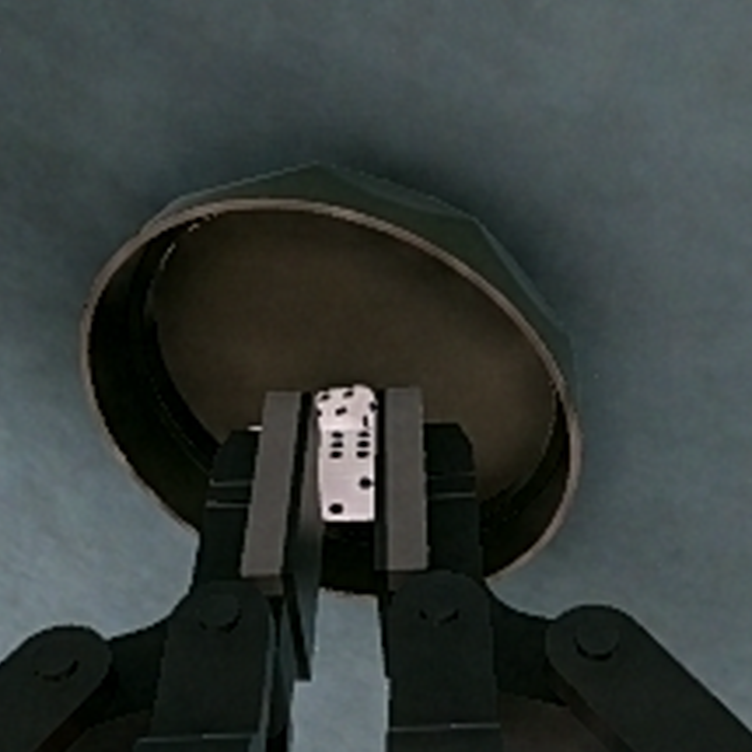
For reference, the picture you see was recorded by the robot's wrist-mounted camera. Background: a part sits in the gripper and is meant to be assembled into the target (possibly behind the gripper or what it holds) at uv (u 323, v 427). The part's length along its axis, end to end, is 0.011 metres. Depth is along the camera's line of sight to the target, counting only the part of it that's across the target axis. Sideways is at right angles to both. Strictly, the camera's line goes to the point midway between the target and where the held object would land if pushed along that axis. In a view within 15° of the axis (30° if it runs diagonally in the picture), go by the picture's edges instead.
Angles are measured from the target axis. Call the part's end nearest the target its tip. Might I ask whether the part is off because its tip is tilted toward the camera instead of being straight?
No
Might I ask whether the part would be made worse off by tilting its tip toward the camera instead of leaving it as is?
No
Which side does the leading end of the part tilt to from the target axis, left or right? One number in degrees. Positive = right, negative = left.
-11
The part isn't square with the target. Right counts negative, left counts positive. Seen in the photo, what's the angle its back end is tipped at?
-11°
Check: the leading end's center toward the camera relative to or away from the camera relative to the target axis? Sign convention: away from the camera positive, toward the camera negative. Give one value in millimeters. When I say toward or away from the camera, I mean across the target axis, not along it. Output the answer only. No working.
-2.5
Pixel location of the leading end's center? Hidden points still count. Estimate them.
[353, 453]
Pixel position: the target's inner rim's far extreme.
[261, 568]
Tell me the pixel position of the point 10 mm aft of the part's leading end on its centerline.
[351, 492]
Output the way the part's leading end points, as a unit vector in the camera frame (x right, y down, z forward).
[-0.04, -0.57, 0.82]
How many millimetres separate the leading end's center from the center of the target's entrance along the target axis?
5.1 mm
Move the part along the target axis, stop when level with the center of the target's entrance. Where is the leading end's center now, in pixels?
[362, 432]
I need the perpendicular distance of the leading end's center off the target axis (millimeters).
6.5
